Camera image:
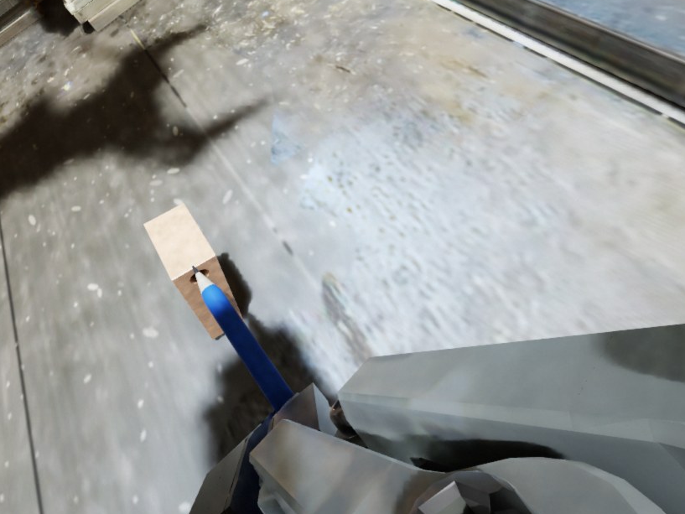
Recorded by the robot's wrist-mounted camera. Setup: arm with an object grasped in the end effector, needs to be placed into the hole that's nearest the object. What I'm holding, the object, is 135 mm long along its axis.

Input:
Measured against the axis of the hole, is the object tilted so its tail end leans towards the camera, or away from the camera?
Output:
Away
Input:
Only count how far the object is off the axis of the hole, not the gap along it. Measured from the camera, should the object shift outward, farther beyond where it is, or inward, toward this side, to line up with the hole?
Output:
Outward
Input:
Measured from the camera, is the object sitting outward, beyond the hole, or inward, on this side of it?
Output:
Inward
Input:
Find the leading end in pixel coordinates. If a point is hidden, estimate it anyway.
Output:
(192, 266)
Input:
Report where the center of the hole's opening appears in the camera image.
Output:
(199, 276)
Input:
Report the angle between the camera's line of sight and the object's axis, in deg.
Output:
60 deg
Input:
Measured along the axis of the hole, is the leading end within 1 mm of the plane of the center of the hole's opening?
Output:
Yes
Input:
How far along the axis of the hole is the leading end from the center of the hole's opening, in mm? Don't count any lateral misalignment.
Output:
0.1 mm
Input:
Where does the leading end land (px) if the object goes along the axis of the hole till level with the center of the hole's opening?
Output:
(192, 265)
